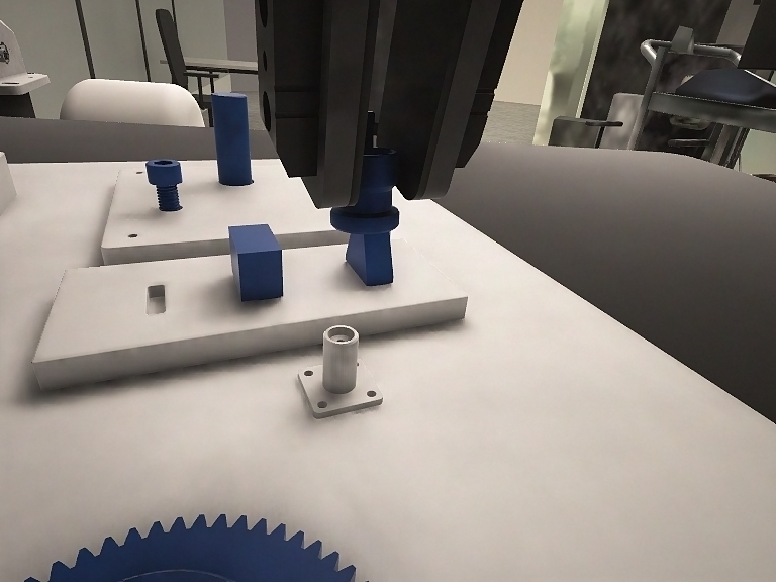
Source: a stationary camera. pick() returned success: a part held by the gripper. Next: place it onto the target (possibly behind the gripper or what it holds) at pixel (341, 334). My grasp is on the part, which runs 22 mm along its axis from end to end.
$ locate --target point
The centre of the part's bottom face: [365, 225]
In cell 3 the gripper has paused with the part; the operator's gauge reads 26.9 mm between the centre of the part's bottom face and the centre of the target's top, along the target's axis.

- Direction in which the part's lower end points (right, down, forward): [-0.02, 0.91, 0.41]
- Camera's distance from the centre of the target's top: 11.1 cm
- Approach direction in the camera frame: [-0.08, 0.88, 0.47]
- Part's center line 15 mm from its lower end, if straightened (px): [369, 152]
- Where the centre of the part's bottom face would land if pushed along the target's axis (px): [358, 331]
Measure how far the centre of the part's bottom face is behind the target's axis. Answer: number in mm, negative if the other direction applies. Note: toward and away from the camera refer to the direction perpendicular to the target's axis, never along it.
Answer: 1.4
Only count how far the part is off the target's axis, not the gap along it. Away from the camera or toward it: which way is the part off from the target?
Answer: away
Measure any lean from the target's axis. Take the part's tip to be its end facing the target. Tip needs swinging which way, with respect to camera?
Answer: Away from the camera.
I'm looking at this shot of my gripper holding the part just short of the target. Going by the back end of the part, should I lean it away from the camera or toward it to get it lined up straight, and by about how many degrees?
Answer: Toward the camera, 4°
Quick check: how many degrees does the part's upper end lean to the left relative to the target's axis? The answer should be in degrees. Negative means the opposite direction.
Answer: 3
